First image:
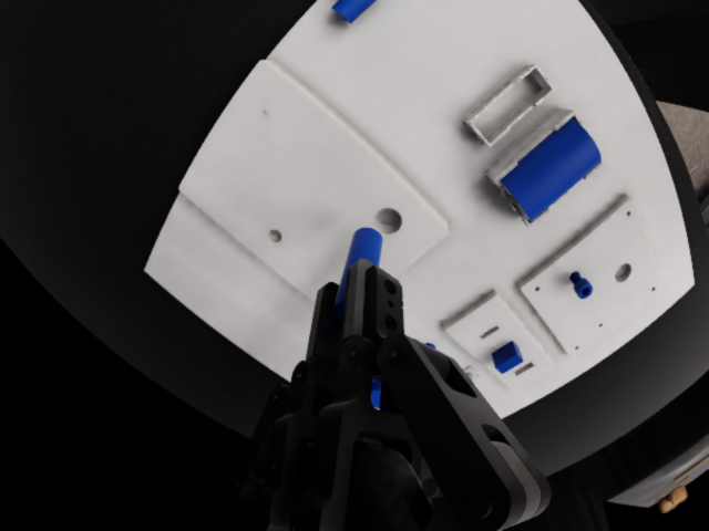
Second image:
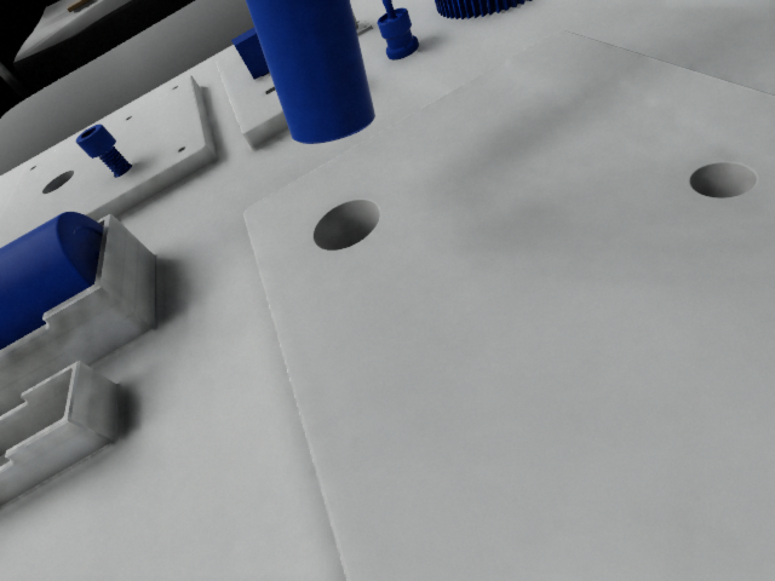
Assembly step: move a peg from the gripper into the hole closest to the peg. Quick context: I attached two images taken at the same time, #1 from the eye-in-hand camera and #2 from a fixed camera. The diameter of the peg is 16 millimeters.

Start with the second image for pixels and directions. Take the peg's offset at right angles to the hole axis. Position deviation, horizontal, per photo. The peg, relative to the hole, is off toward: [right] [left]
Right
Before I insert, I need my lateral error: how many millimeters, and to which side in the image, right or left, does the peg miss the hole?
7.1 mm, right
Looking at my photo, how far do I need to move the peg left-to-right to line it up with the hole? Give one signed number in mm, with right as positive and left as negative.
-7.1 mm
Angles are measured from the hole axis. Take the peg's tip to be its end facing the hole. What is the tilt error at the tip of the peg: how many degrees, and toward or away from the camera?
8° toward the camera
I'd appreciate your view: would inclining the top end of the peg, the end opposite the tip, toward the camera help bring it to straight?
Yes
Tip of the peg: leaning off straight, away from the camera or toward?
Toward
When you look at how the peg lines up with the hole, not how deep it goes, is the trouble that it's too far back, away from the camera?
No
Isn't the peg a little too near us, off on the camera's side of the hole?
Yes
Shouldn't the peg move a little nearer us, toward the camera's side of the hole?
No
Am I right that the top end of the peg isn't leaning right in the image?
No
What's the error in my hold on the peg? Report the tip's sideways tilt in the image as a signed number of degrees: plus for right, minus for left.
-11°
